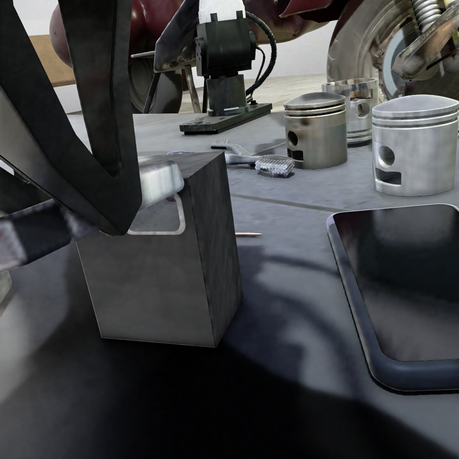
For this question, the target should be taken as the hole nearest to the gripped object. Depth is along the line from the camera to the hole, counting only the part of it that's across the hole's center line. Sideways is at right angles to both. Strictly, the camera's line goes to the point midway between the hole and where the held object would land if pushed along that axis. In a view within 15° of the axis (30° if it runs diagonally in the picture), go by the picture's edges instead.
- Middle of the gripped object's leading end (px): [159, 180]
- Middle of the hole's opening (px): [150, 213]
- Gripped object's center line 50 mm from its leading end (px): [70, 217]
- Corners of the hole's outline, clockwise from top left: [118, 195], [175, 193], [181, 231], [126, 231]
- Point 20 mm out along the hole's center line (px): [122, 234]
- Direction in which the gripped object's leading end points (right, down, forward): [0.31, -0.28, 0.91]
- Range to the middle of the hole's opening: 17.3 cm
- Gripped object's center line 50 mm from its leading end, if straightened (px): [74, 237]
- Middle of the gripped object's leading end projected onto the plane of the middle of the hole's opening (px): [164, 178]
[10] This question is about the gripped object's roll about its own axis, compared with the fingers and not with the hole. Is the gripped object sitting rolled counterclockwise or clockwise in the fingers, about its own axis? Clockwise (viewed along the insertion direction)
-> Counterclockwise
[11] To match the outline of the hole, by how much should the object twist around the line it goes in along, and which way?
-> Clockwise, 15°.
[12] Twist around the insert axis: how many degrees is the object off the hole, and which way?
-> 15°, counterclockwise
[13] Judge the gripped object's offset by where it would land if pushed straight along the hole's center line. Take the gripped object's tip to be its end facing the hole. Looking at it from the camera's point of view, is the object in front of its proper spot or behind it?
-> front
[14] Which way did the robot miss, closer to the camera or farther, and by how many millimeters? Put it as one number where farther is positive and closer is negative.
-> -13.9 mm
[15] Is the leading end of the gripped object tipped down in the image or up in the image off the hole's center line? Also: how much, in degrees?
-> Down, 5°
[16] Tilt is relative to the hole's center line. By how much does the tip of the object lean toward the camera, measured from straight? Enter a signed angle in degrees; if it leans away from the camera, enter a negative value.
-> -3°
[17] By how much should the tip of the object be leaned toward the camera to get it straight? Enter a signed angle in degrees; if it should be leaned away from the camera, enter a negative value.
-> 3°
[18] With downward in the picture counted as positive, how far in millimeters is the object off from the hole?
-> -7.3 mm
